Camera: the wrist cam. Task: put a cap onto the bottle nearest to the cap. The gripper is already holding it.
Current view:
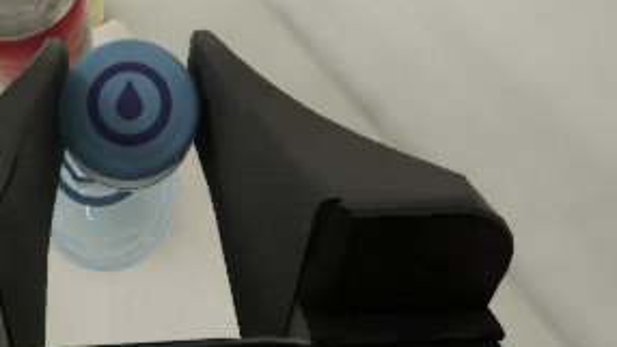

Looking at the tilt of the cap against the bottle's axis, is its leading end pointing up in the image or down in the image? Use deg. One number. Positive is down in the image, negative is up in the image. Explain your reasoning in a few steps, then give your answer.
Leading end at [128, 118]
10 mm back along its center line: [129, 106]
If it were straight, that would be at [129, 105]
The difference has a component of 0.5 px down in the image
At about 4.54 px/mm, that's 0.5 / 4.54 = 0.1 mm
Its tail end leans asin(0.1 / 10) = 1° that way, so its leading end points up in the image
Answer: -1
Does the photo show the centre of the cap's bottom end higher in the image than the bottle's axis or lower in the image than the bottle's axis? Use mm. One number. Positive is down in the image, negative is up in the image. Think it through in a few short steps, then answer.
Leading end at [128, 118], bottle at [97, 139]
Gap along the axis ≈ 30.5 mm
Pushed straight on, it lands at [127, 147]
Its miss has a component of 7.4 px down in the image
Scale that way ≈ 3.53 px/mm
Offset = 7.4 / 3.53 = 2.1 mm
Answer: 2.1
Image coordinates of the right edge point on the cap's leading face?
[193, 119]
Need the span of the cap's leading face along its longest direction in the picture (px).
134 px
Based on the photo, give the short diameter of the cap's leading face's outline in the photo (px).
131 px
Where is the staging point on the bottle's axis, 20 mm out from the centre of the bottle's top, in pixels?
[93, 121]
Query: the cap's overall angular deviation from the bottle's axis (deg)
1°
